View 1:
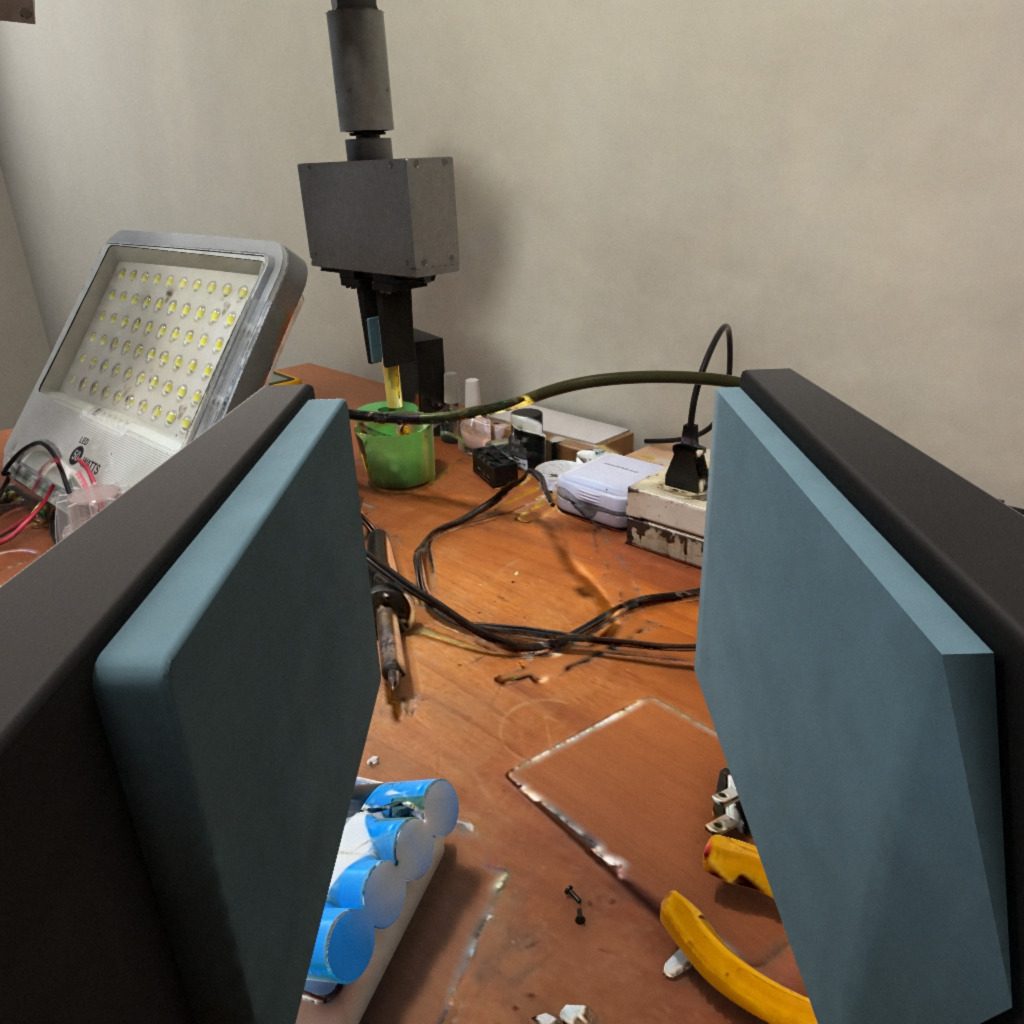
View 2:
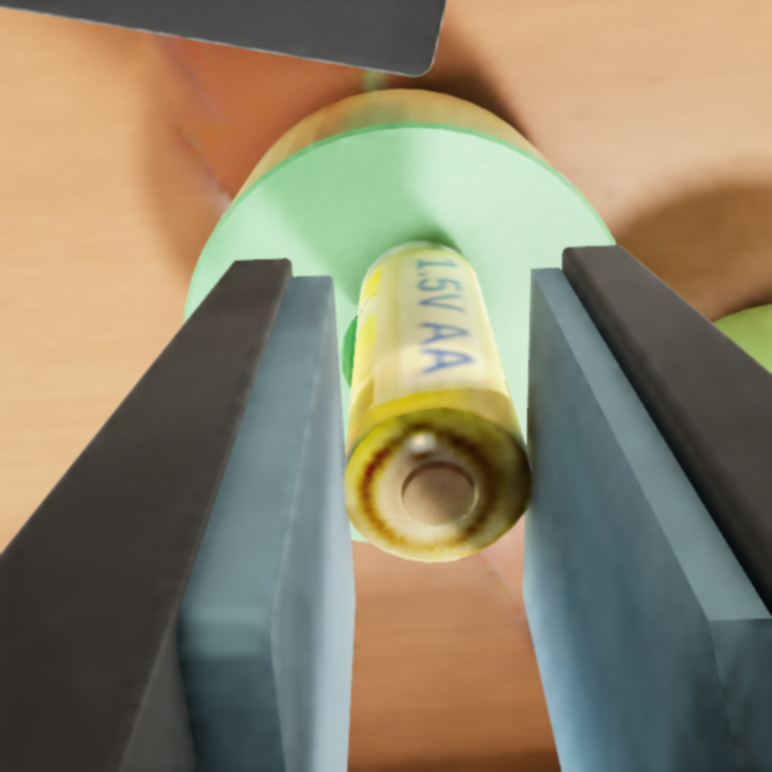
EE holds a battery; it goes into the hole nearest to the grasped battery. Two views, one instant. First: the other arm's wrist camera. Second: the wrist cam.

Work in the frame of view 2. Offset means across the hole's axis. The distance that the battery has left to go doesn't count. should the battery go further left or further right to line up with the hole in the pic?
further left
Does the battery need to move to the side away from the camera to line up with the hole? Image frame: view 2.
Yes
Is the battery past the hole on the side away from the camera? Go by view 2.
No
